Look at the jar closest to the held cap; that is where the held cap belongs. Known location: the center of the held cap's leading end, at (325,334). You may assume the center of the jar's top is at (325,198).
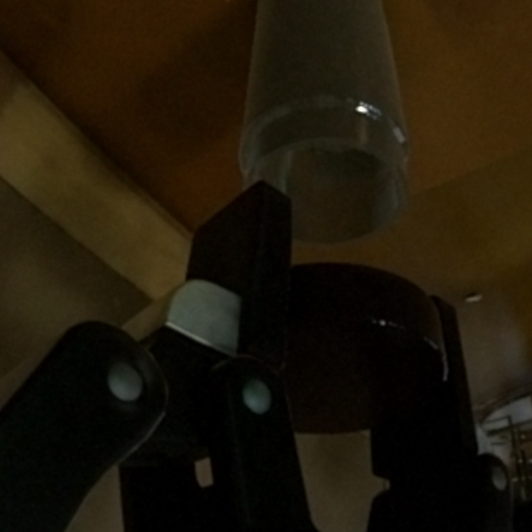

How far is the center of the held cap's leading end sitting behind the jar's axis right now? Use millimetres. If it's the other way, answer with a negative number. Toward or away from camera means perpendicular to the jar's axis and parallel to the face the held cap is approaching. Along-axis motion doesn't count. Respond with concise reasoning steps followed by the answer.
Leading end at (325,334), jar at (325,198)
Gap along the axis ≈ 35.4 mm
Pushed straight on, it lands at (322,199)
Its miss has a component of 0.7 px away from the viewer
Scale that way ≈ 2.86 px/mm
Offset = 0.7 / 2.86 = 0.2 mm
So: 0.2

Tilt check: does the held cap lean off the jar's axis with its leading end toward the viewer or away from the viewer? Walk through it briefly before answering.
If it were straight, the held cap would be seen about 61° from end-on
It's seen about 56° from end-on
Its rear end leans 61 - 56 = 5° toward the viewer, so its leading end points away from the viewer
So: Away

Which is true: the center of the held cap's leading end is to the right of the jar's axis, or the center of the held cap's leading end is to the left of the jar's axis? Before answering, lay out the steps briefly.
Leading end at (325,334), jar at (325,198)
Gap along the axis ≈ 35.4 mm
Pushed straight on, it lands at (322,199)
Its miss has a component of 3.3 px to the left
Scale that way ≈ 4.35 px/mm
Offset = 3.3 / 4.35 = 0.8 mm
So: Left
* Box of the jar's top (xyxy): [242, 137, 408, 248]
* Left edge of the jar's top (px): (241,200)
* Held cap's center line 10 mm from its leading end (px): (326,377)
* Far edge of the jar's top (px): (326,248)
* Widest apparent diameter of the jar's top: 166 px
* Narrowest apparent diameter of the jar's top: 109 px
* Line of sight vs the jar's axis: 49°
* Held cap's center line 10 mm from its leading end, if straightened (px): (326,380)
